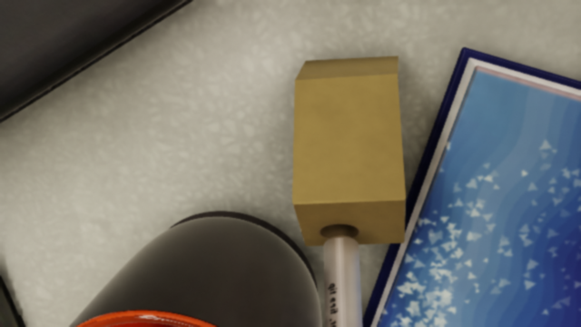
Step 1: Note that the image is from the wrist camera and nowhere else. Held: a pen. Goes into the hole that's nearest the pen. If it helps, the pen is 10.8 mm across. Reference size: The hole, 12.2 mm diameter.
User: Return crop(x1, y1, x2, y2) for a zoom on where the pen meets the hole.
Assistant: crop(270, 187, 410, 327)
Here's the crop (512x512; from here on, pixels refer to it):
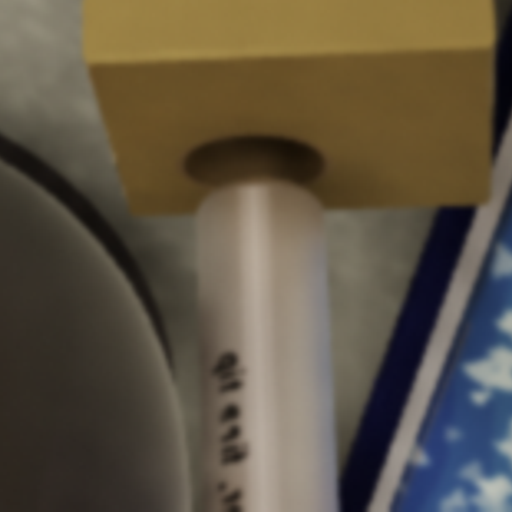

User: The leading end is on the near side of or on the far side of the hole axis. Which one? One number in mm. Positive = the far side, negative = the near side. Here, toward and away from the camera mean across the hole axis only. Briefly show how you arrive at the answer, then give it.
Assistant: Leading end at (259, 203), hole at (254, 164)
Gap along the axis ≈ 3.4 mm
Pushed straight in, it lands at (259, 165)
Its miss has a component of 1.3 px to the far side
Scale that way ≈ 4.65 px/mm
Offset = 1.3 / 4.65 = 0.3 mm
Answer: 0.3

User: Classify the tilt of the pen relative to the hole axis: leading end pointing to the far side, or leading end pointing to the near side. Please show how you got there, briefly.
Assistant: Leading end at (259, 203)
20 mm back along its center line: (267, 424)
If it were straight, that would be at (263, 433)
The difference has a component of 8.1 px to the near side
At about 3.79 px/mm, that's 8.1 / 3.79 = 2.1 mm
Its tail end leans asin(2.1 / 20) = 6° that way, so its leading end points to the far side
Answer: far side
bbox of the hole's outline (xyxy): [183, 135, 325, 192]
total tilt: 6°
